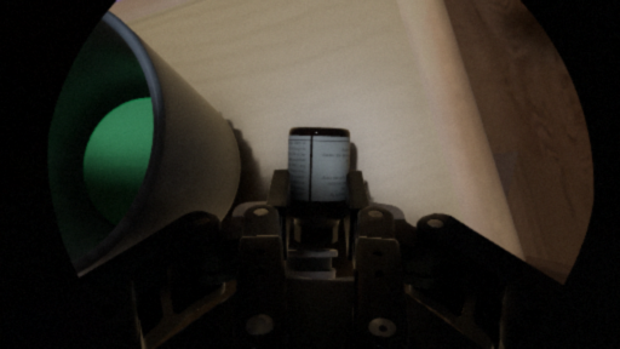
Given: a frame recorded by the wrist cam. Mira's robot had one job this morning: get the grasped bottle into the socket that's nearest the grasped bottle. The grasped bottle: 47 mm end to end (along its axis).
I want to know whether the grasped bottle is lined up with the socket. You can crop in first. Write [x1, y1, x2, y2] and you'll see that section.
[200, 110, 420, 330]
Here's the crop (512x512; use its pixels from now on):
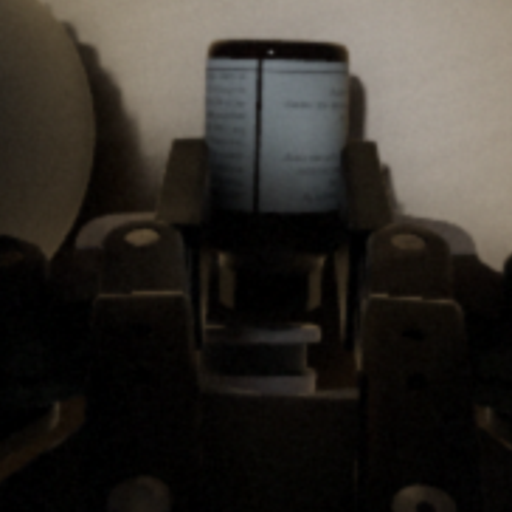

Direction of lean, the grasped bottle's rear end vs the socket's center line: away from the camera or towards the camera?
Towards

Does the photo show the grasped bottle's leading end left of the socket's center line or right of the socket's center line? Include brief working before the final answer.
Leading end at [270, 303], socket at [252, 325]
Gap along the axis ≈ 4.0 mm
Pushed straight in, it lands at [269, 325]
Its miss has a component of 17.2 px right
Scale that way ≈ 5.5 px/mm
Offset = 17.2 / 5.5 = 3.1 mm
So: Right

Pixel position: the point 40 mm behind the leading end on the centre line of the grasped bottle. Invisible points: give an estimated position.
[276, 82]

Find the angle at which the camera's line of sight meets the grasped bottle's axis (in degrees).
78 degrees

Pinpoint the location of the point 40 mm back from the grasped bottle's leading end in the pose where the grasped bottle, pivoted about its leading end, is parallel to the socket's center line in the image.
[274, 85]

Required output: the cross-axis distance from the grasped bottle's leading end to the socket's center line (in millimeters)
3.2 mm
